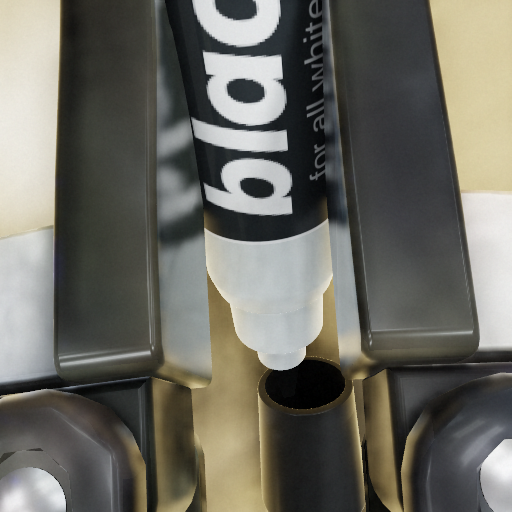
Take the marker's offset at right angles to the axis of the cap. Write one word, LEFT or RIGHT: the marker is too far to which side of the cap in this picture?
LEFT
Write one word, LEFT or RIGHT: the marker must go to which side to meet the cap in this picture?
RIGHT
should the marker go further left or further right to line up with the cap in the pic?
further right
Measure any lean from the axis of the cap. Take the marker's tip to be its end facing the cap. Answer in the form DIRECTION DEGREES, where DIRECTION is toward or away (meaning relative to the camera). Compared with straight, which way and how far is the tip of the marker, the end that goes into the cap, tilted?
away 13
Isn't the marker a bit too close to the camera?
Yes
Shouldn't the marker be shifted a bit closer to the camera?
No
